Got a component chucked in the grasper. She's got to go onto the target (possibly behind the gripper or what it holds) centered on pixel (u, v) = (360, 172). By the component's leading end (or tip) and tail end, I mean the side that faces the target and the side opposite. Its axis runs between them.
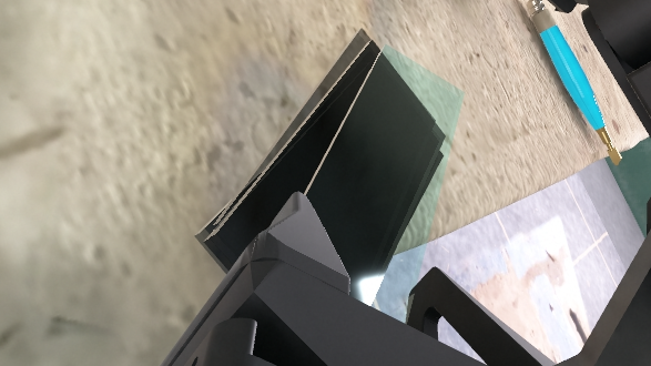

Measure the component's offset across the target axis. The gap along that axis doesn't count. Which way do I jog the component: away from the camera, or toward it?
toward
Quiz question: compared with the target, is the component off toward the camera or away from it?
Away from it
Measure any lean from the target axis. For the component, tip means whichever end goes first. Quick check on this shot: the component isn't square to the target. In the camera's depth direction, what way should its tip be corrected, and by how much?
Toward the camera, 3°
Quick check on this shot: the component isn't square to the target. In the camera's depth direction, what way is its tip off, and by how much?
Away from the camera, 3°
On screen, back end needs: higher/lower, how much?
Lower, 14°
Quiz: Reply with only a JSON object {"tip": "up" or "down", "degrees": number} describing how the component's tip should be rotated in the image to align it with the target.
{"tip": "up", "degrees": 14}
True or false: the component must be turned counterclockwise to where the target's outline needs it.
False
